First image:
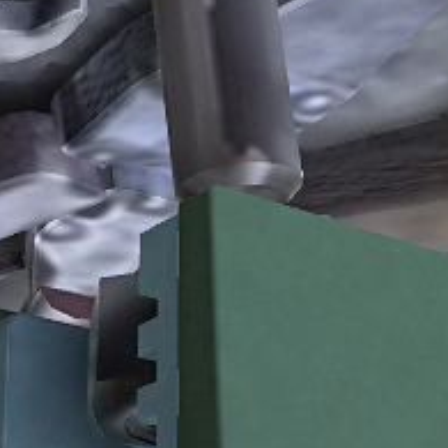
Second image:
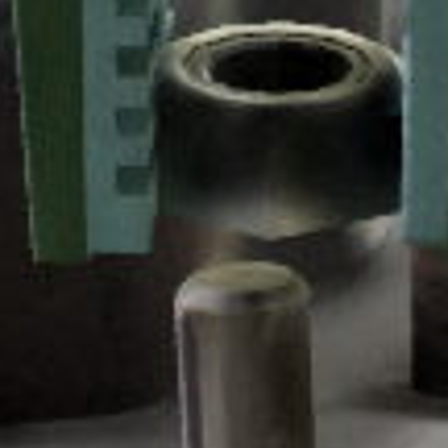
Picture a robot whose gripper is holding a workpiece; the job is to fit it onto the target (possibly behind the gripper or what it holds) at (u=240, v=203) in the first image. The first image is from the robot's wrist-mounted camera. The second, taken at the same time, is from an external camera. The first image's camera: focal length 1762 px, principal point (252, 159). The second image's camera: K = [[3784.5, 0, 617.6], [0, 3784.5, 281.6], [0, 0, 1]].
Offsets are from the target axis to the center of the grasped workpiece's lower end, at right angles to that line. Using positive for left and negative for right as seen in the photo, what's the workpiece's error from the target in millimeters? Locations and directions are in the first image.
+2.6 mm

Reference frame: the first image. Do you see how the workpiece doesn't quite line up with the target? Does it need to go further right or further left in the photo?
It needs to go further right.

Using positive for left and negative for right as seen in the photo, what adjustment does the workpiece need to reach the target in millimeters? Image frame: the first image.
-2.6 mm

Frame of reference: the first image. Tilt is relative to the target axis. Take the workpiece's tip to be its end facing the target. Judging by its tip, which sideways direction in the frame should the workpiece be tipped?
Left

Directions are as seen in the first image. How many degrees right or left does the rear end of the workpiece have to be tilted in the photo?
7° right.

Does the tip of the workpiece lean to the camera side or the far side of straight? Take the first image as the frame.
It leans to the far side, by 2°.

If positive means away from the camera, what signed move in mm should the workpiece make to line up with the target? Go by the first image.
-1.4 mm
